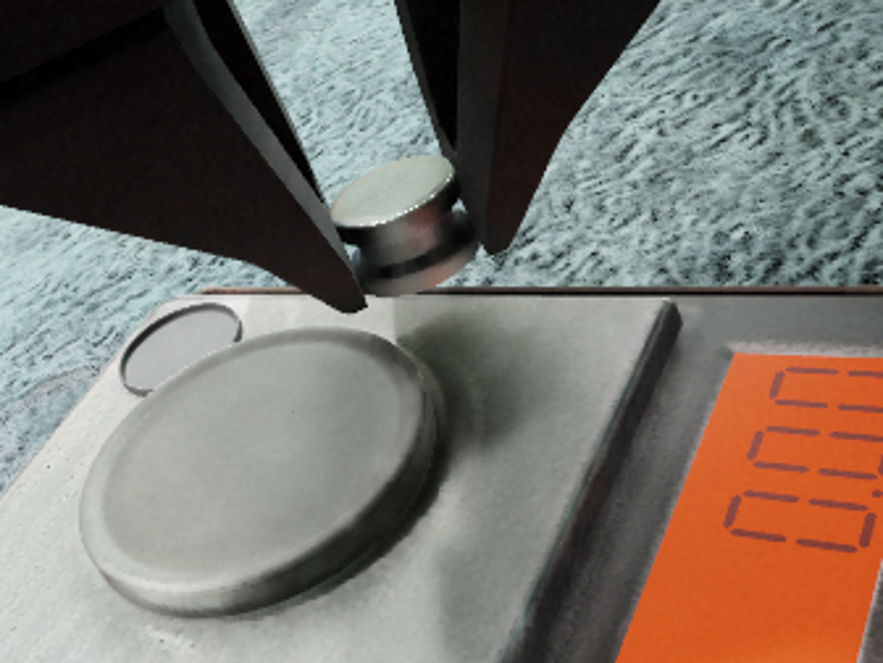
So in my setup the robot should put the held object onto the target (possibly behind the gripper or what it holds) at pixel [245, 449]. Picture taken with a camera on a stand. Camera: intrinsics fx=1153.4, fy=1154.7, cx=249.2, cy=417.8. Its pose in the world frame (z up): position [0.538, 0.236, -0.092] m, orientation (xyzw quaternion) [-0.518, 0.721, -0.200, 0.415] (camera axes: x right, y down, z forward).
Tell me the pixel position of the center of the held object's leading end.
(417, 261)

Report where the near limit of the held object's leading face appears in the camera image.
(436, 287)

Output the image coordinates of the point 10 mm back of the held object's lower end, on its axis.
(391, 194)

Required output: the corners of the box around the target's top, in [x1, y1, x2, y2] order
[79, 326, 425, 596]

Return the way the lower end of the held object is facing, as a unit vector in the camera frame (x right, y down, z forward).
[0.40, 0.76, 0.51]

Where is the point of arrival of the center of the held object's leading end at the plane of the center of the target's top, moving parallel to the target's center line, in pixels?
(426, 283)

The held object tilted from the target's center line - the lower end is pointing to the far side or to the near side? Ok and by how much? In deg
near side, 5°

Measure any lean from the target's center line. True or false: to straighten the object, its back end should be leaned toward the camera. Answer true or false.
true

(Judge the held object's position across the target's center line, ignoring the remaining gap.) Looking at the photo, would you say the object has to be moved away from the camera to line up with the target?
No

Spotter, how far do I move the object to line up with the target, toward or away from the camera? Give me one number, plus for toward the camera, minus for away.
+16 mm

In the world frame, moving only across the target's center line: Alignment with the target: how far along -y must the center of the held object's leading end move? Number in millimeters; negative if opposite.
-28

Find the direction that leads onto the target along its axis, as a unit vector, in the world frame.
[0.00, 0.00, -1.00]

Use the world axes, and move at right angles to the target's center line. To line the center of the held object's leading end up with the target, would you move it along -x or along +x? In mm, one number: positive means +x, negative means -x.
-18

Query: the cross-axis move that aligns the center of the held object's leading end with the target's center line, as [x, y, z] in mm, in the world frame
[-18.1, 28.3, 0.0]
